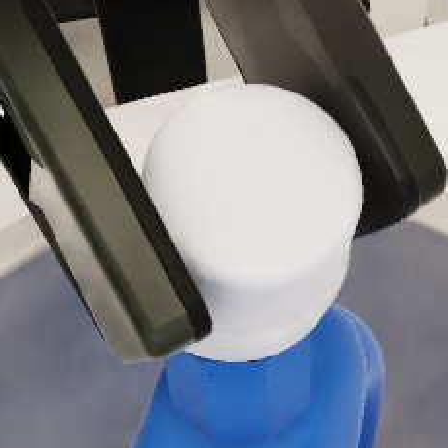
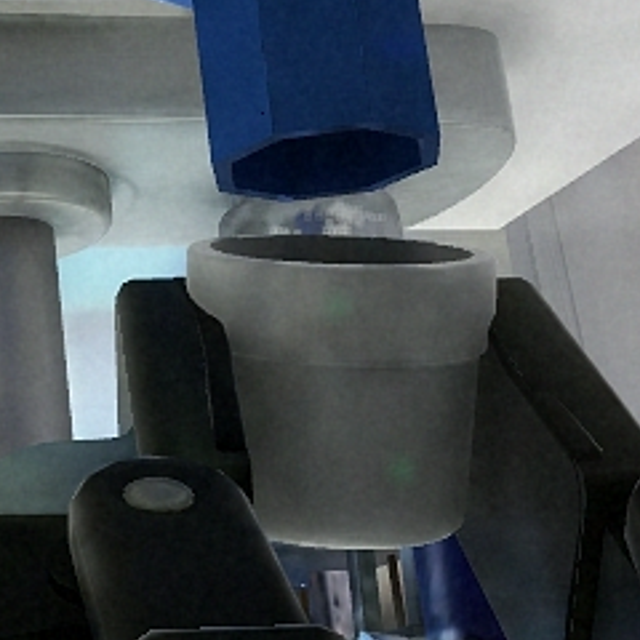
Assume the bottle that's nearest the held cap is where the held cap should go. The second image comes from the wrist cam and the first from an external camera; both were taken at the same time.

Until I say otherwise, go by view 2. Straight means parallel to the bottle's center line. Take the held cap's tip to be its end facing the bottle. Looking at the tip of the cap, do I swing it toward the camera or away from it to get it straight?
Away
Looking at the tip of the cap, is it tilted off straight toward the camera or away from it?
Toward
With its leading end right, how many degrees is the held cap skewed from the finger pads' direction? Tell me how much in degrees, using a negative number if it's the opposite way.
+1
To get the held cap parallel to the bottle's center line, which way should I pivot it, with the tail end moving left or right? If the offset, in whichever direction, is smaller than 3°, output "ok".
right
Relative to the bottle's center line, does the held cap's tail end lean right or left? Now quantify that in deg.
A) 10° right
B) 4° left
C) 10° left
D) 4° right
C
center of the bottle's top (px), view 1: (234, 299)
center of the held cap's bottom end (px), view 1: (231, 257)
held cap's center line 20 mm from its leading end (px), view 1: (251, 190)
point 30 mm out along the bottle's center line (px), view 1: (220, 108)
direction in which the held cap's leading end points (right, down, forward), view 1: [-0.08, 0.31, 0.95]
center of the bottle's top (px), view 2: (326, 165)
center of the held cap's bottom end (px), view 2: (339, 249)
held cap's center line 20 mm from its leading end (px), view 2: (333, 484)
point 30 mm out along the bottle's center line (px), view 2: (378, 517)
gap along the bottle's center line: 7.5 mm
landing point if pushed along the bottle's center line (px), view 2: (327, 165)
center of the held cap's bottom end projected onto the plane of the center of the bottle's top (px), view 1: (234, 298)
